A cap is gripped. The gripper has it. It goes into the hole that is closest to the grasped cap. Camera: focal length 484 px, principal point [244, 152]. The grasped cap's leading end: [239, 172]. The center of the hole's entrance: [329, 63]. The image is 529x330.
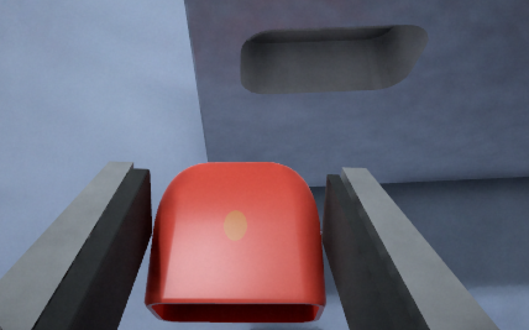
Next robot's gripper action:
Tilt the cap's rear end 3 deg to the right and 7 deg away from the viewer, pivoting on its leading end. Twist it 3 deg clockwise, as seen from its rear end. Move the cap 18.7 mm to the right and 6.0 mm toward the viewer. Then push it straight in.
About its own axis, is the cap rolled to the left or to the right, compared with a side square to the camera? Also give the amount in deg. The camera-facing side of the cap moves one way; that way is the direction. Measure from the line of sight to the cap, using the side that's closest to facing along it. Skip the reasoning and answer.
Left, 3 deg
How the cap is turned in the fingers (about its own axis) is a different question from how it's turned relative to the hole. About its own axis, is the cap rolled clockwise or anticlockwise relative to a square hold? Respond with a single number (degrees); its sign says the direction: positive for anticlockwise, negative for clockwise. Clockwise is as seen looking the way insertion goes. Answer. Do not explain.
4
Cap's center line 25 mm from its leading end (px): [236, 310]
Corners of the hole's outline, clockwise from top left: [240, 30], [439, 23], [400, 89], [240, 95]
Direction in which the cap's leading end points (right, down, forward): [0.01, -0.87, 0.50]
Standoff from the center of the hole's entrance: 17.7 mm
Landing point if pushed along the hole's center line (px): [234, 90]
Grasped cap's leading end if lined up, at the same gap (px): [342, 150]
